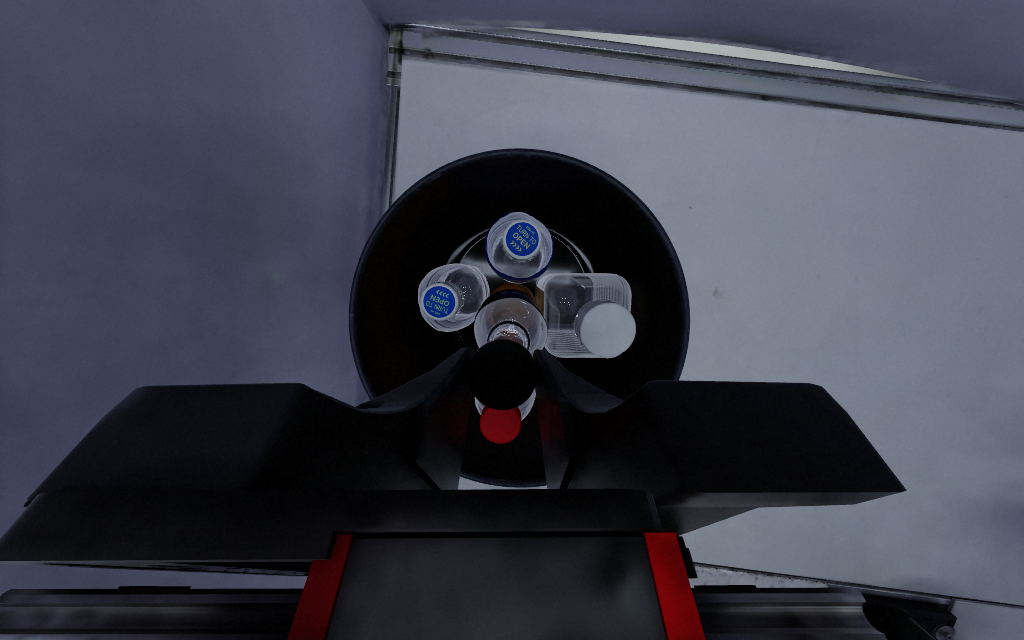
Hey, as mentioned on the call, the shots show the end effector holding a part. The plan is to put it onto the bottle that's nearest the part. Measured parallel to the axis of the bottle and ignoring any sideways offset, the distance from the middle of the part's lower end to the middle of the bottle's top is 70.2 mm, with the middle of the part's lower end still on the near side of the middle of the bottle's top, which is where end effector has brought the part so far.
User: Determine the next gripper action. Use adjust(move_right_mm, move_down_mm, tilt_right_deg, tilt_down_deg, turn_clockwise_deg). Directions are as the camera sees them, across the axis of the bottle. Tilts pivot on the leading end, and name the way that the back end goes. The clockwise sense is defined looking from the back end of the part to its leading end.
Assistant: adjust(-0.8, 4.4, -2, 12, 0)
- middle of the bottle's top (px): [507, 346]
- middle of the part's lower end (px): [503, 372]
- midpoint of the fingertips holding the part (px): [503, 345]
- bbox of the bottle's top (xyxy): [489, 328, 525, 363]
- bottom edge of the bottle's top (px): [507, 363]
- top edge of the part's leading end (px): [503, 338]
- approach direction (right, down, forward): [0.03, -0.15, 0.99]
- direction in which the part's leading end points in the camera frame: [0.00, 0.06, 1.00]
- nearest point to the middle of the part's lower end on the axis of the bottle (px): [501, 381]
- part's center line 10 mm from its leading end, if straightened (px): [501, 379]
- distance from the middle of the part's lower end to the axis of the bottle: 4.4 mm
